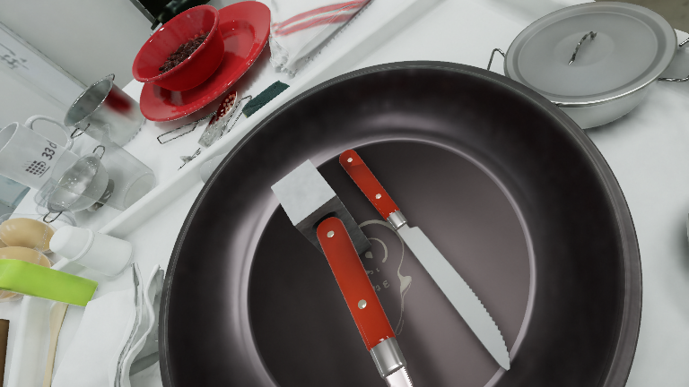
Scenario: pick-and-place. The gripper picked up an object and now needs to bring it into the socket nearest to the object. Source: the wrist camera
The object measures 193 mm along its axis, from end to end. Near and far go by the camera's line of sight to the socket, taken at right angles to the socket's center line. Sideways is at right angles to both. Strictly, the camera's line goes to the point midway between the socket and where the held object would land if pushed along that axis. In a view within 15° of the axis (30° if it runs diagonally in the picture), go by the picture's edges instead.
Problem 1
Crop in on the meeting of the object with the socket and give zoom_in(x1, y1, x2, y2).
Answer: zoom_in(270, 160, 410, 300)
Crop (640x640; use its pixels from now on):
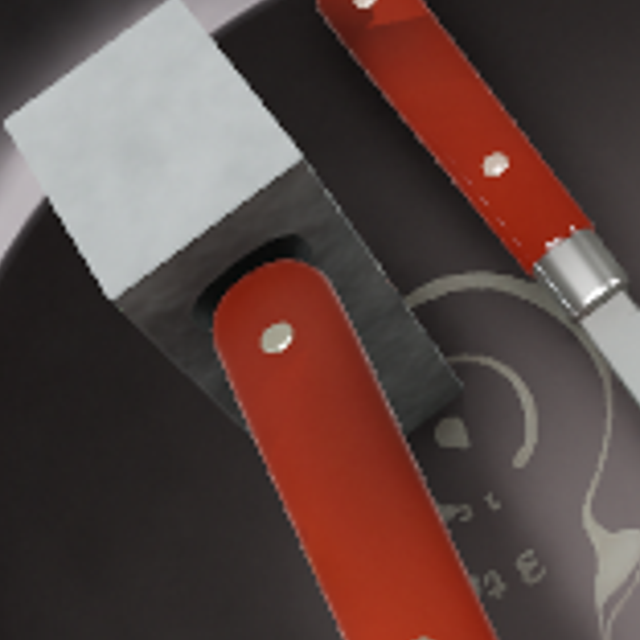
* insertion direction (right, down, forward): [-0.49, -0.61, 0.63]

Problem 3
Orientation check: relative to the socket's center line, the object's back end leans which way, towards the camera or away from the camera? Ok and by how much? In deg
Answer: towards, 7.1 deg
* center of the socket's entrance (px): [251, 283]
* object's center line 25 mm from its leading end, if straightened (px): [344, 405]

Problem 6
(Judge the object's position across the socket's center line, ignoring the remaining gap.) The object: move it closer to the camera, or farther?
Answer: Farther
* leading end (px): [256, 278]
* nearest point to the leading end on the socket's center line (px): [259, 295]
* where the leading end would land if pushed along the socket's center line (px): [248, 266]
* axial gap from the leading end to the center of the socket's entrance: 3 mm
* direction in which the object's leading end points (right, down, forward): [-0.34, -0.60, 0.72]

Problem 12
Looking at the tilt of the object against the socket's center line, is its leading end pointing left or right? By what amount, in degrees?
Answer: right, 7.3 deg

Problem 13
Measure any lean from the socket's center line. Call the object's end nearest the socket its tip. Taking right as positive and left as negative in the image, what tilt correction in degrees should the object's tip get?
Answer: -7.3°
